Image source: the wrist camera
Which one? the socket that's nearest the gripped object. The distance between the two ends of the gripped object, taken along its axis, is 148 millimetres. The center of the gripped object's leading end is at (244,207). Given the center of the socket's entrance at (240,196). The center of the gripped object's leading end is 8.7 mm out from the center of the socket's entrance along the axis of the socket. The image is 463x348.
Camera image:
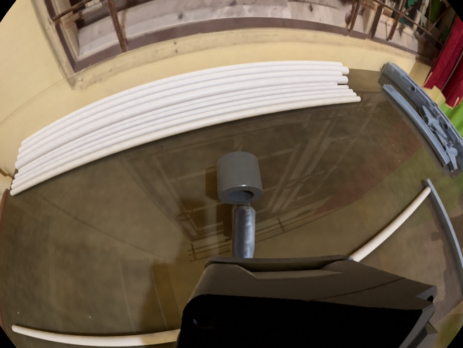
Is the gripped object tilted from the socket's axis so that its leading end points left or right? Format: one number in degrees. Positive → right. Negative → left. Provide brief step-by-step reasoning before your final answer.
Leading end at (244,207)
30 mm back along its center line: (243,246)
If it were straight, that would be at (248,246)
The difference has a component of 4.7 px left
At about 1.37 px/mm, that's 4.7 / 1.37 = 3.4 mm
Its tail end leans asin(3.4 / 30) = 7° that way, so its leading end points right
Answer: 7
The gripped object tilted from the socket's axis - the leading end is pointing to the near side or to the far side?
near side
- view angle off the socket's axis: 66°
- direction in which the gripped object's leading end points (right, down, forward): [0.03, -0.95, 0.30]
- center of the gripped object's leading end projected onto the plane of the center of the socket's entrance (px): (243,196)
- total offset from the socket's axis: 2.9 mm
